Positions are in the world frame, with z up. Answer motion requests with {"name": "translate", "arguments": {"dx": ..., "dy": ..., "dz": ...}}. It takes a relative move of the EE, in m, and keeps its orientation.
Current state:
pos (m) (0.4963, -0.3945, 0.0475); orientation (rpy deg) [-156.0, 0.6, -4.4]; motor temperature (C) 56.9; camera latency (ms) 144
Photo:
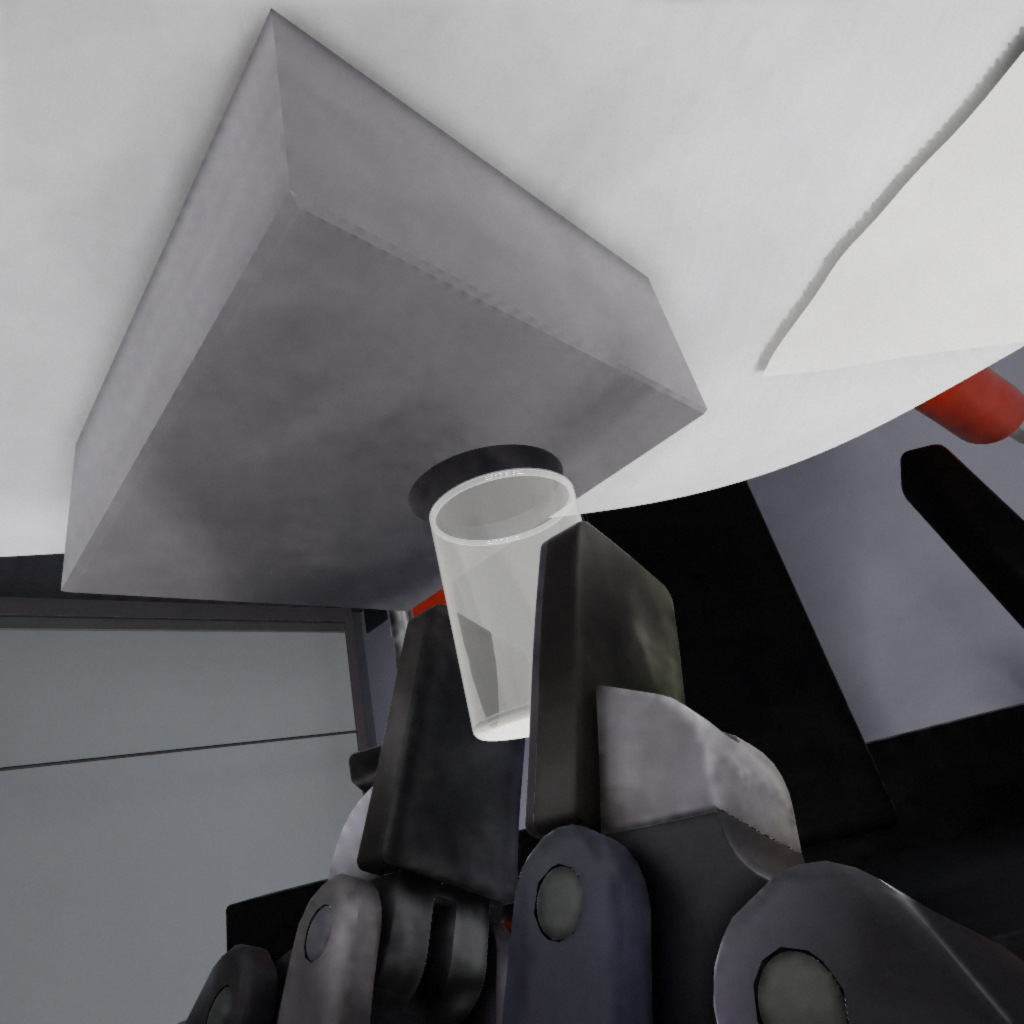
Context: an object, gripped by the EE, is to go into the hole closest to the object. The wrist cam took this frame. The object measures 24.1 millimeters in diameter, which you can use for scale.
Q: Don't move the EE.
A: {"name": "translate", "arguments": {"dx": 0.0000, "dy": 0.0000, "dz": 0.0000}}

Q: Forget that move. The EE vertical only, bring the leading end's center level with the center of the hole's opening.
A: {"name": "translate", "arguments": {"dx": 0.0000, "dy": 0.0000, "dz": -0.0021}}

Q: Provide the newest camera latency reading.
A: 144 ms
